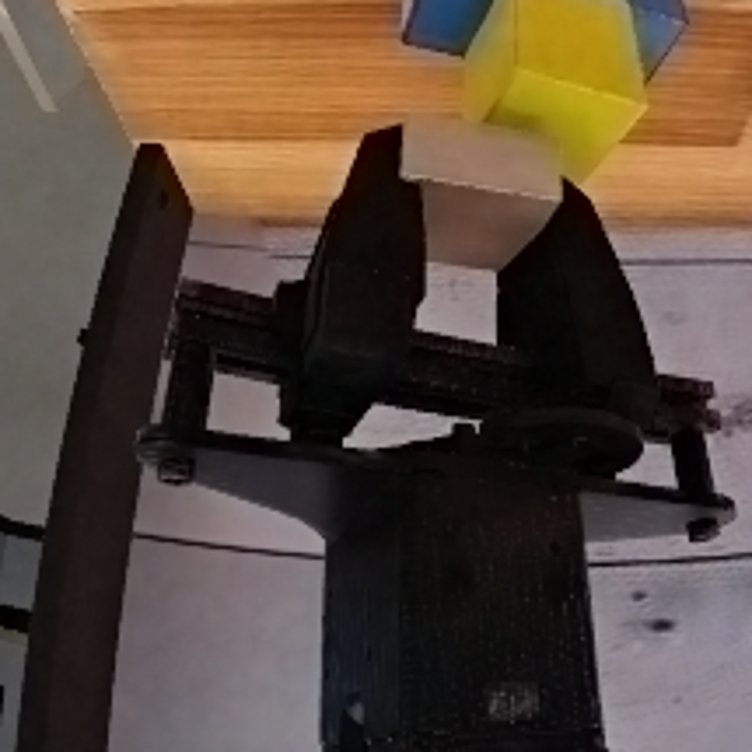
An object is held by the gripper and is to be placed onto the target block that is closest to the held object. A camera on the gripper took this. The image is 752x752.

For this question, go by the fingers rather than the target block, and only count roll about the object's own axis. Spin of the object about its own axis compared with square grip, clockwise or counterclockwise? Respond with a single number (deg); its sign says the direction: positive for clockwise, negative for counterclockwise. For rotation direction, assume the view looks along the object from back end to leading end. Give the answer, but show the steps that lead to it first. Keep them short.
Across its leading end, its midline runs from (393, 154) to (536, 178)
Square in the fingers, that would run from (396, 147) to (531, 184)
So it's rolled about 9° counterclockwise
Answer: -9
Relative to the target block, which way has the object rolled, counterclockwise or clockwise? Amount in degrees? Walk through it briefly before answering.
Across its leading end, its midline runs from (393, 154) to (536, 178)
Matched to the target block, that would run from (395, 149) to (533, 182)
So it's rolled about 7° counterclockwise
Answer: 7° counterclockwise
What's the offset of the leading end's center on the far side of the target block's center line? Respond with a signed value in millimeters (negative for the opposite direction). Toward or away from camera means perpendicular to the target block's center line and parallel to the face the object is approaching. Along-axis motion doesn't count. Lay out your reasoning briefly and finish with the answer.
Leading end at (465, 166), target block at (552, 133)
Gap along the axis ≈ 4.5 mm
Pushed straight on, it lands at (466, 148)
Its miss has a component of 13.9 px to the far side
Scale that way ≈ 3.07 px/mm
Offset = 13.9 / 3.07 = 4.5 mm
Answer: +4.5
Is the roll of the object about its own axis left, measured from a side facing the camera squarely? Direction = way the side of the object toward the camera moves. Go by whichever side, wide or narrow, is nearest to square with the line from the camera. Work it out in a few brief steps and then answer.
Across its leading end, its midline runs from (393, 154) to (536, 178)
Square to the camera, that would run from (392, 163) to (539, 169)
So it's rolled about 13° right
Answer: no
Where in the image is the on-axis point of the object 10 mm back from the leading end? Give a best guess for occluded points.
(464, 209)
